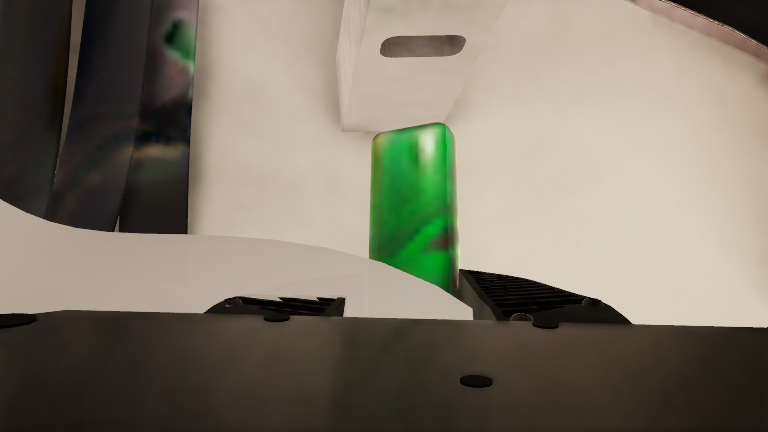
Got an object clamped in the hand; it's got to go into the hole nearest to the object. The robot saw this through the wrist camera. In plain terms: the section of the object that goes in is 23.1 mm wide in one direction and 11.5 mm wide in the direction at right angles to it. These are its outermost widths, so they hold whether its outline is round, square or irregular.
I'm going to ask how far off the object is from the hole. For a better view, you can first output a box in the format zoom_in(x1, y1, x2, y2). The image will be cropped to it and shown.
zoom_in(250, 0, 670, 420)
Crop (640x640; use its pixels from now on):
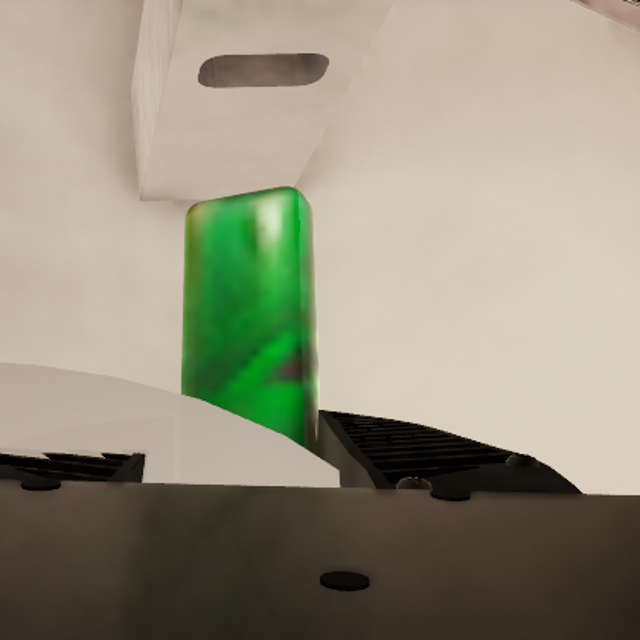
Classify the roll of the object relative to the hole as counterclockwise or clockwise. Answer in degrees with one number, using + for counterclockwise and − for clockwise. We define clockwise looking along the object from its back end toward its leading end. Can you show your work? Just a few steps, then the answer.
Across its leading end, its midline runs from [195, 210] to [304, 190]
Matched to the hole, that would run from [190, 195] to [306, 205]
So it's rolled about 31° counterclockwise
Final answer: +31
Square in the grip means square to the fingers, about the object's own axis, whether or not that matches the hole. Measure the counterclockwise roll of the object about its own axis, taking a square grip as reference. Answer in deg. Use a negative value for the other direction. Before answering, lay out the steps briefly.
Across its leading end, its midline runs from [195, 210] to [304, 190]
Square in the fingers, that would run from [190, 200] to [307, 200]
So it's rolled about 21° counterclockwise
Final answer: +21
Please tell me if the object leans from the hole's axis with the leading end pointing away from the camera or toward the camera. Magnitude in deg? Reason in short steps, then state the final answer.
If it were straight, the object would be seen about 69° from end-on
It's seen about 61° from end-on
Its back end leans 69 - 61 = 8° toward the camera, so its leading end points away from the camera
Final answer: 8° away
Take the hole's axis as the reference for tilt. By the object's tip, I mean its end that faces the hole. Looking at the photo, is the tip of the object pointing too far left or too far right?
It's pointing too far right.
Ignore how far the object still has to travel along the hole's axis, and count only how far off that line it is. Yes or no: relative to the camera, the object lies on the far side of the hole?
Yes
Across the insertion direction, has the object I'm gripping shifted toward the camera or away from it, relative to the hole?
It has shifted away from the camera.
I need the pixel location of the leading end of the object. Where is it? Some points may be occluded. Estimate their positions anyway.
[248, 200]
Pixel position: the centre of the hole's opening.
[263, 71]
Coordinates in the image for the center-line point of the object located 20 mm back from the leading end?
[247, 301]
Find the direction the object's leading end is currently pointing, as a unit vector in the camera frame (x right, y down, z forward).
[0.03, -0.92, 0.38]
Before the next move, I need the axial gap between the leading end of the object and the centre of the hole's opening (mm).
23.6
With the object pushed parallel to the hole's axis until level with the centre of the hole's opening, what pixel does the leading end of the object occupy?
[235, 82]
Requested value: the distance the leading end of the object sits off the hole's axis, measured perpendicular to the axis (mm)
6.1
